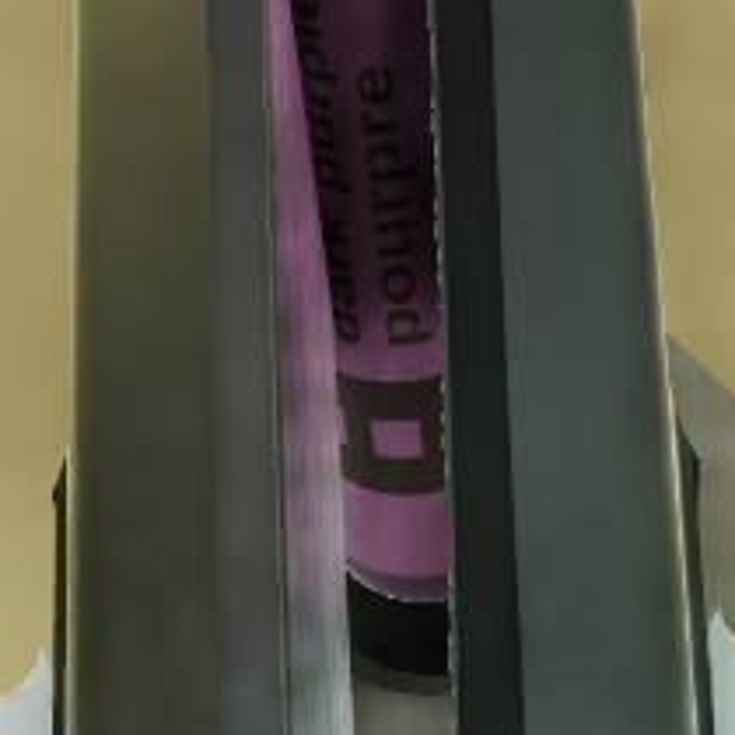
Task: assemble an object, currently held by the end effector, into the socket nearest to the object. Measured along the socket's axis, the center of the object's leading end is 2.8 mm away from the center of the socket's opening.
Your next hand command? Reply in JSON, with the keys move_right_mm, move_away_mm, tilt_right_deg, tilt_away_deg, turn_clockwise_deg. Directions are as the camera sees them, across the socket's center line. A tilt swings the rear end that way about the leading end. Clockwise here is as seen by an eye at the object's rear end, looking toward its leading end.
{"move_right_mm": 0.1, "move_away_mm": -0.4, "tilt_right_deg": 1, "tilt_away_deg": -1, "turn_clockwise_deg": 0}
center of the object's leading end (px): (426, 536)
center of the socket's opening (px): (435, 590)
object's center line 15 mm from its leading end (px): (395, 262)
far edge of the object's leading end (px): (420, 469)
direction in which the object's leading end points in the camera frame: [0.10, 0.81, 0.58]
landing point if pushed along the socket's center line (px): (430, 583)
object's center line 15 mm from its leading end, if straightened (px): (401, 267)
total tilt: 1°
